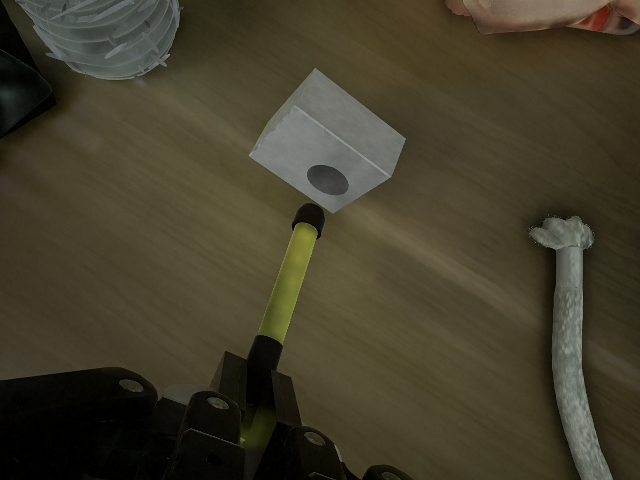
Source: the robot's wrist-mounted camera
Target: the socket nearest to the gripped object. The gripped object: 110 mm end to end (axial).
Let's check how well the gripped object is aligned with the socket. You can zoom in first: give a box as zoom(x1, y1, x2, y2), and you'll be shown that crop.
zoom(180, 120, 420, 360)
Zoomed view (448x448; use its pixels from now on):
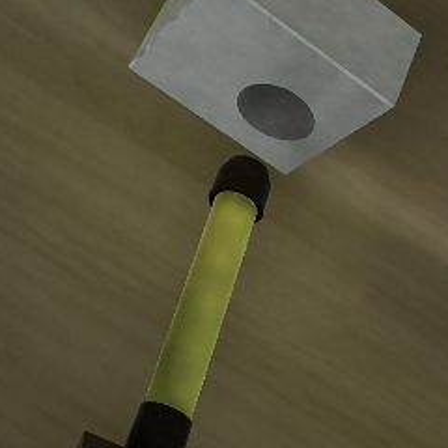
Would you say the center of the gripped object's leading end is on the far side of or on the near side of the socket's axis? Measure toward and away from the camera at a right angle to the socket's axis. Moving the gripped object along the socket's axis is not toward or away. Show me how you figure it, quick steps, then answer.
Leading end at (247, 171), socket at (275, 112)
Gap along the axis ≈ 18.4 mm
Pushed straight in, it lands at (278, 104)
Its miss has a component of 8.9 px to the near side
Scale that way ≈ 2.73 px/mm
Offset = 8.9 / 2.73 = 3.3 mm
Answer: near side
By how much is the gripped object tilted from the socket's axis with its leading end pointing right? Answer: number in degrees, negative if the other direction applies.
0
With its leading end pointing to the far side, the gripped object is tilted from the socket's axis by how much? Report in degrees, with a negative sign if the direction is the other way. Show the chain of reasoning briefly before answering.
If it were straight, the gripped object would be seen about 59° from end-on
It's seen about 54° from end-on
Its rear end leans 59 - 54 = 5° to the near side, so its leading end points to the far side
Answer: +5
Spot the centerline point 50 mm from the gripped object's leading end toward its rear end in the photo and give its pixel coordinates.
(153, 385)
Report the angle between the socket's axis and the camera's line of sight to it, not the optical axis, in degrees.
55°
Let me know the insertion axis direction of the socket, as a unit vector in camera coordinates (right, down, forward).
[0.35, -0.80, 0.48]
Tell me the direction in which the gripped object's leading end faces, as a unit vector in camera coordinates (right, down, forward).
[0.32, -0.77, 0.55]
